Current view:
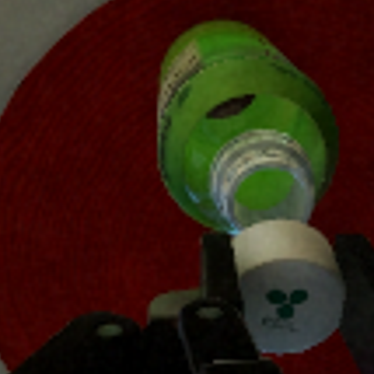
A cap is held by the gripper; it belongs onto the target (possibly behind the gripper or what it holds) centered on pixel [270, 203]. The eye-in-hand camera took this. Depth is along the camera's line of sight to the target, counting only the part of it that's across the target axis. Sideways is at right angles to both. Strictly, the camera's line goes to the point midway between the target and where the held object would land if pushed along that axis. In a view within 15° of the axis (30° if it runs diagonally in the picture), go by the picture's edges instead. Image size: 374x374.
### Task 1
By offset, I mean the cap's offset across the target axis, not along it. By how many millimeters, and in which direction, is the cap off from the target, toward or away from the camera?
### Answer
9 mm away from the camera

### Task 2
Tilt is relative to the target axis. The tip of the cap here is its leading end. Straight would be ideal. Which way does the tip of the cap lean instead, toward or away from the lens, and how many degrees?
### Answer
Toward the lens, 9°

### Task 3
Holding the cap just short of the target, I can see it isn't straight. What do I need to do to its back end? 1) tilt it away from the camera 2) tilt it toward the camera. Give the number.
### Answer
2

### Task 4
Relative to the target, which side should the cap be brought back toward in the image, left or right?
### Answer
Right

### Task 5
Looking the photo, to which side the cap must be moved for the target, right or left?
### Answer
Right

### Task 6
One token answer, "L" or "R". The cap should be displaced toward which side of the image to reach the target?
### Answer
R
